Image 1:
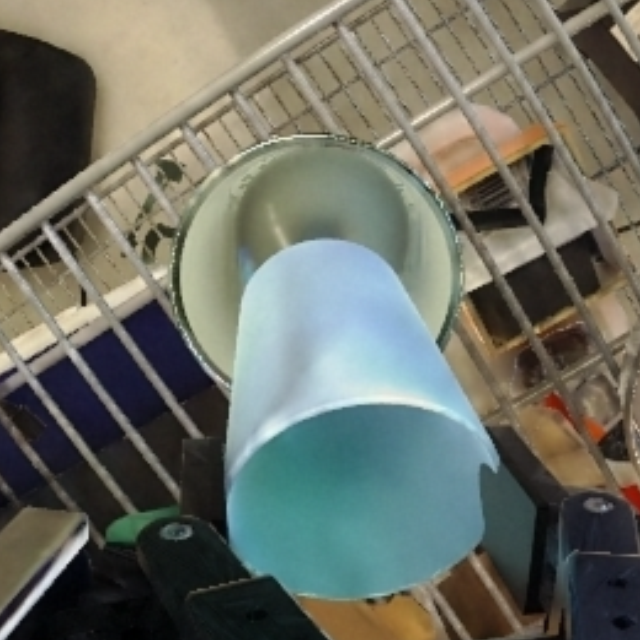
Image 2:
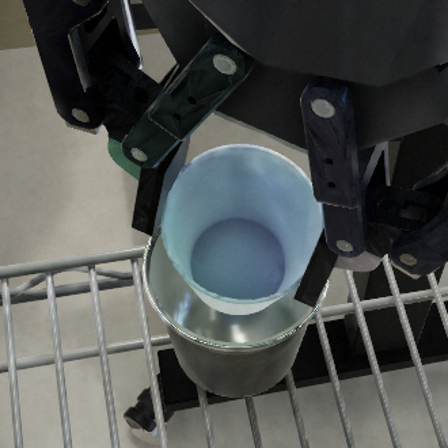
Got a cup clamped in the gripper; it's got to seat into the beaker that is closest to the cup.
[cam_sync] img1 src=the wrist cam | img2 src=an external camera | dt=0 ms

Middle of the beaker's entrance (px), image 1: (315, 282)
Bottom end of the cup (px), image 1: (322, 308)
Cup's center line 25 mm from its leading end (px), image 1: (335, 369)
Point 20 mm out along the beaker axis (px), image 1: (312, 305)
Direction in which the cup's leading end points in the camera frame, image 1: [-0.04, -0.54, 0.84]
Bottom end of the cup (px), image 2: (238, 265)
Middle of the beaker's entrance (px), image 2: (237, 264)
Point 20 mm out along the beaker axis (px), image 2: (237, 237)
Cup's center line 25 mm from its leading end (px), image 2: (240, 249)
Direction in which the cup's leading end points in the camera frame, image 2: [-0.14, 0.21, 0.97]
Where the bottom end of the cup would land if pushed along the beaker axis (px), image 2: (237, 275)
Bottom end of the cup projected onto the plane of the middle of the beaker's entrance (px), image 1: (323, 300)
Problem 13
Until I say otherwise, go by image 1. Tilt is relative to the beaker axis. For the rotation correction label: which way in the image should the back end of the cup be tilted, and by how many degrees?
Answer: Left, 10°
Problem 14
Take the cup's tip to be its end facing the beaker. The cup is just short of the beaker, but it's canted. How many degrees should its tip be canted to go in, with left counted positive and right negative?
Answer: -10°
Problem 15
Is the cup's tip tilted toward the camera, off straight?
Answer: Yes.
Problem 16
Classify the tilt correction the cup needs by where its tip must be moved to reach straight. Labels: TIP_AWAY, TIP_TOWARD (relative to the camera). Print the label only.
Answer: TIP_AWAY
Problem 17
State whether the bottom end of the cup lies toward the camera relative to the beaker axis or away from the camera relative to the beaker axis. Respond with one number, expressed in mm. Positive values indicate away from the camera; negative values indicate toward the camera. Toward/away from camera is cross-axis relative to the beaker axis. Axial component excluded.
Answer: 4.2
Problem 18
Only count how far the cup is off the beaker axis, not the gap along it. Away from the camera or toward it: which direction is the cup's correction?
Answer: Toward the camera.
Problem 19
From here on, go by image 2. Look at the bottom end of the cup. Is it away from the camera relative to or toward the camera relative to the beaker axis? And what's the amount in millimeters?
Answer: Toward, 4.9 mm
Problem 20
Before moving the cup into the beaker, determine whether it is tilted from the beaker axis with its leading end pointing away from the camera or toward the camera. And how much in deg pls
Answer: Away, 18°
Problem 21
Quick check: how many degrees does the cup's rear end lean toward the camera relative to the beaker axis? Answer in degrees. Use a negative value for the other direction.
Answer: 18
